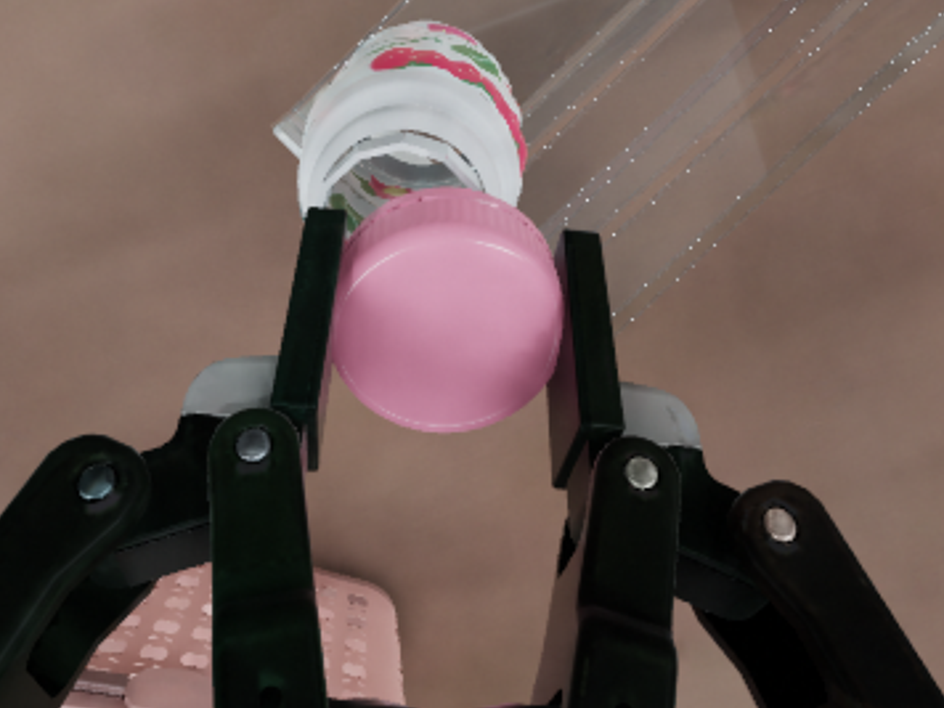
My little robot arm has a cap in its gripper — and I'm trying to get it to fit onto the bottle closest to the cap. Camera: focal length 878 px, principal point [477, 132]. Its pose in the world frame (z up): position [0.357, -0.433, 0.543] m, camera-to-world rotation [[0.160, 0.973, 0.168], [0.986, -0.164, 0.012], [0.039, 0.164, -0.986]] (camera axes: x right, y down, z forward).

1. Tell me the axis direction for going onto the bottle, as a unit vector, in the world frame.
[0.00, 0.00, -1.00]
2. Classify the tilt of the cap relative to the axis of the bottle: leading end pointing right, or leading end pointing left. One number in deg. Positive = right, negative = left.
-2
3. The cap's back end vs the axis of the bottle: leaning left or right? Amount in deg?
Right, 2°
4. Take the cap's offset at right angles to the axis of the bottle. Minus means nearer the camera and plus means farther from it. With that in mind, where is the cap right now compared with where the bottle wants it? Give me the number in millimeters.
+7.0 mm
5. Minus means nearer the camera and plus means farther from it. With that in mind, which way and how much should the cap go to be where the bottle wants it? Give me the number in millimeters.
-7.0 mm
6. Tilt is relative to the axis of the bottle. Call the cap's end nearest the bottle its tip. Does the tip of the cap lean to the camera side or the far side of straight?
It leans to the camera side, by 10°.
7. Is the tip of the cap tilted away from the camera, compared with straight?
No
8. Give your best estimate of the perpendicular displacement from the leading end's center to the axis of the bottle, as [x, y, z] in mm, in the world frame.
[-9.1, -7.4, 0.0]
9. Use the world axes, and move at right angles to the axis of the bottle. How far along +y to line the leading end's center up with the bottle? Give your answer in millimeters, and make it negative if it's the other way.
-7.4
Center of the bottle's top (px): [399, 231]
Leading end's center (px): [446, 289]
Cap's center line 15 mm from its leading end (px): [448, 335]
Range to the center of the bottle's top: 17.0 cm
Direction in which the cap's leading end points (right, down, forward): [-0.05, -0.33, 0.94]
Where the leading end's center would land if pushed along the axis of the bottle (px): [446, 270]
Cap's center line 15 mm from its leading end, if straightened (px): [446, 320]
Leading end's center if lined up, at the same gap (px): [397, 248]
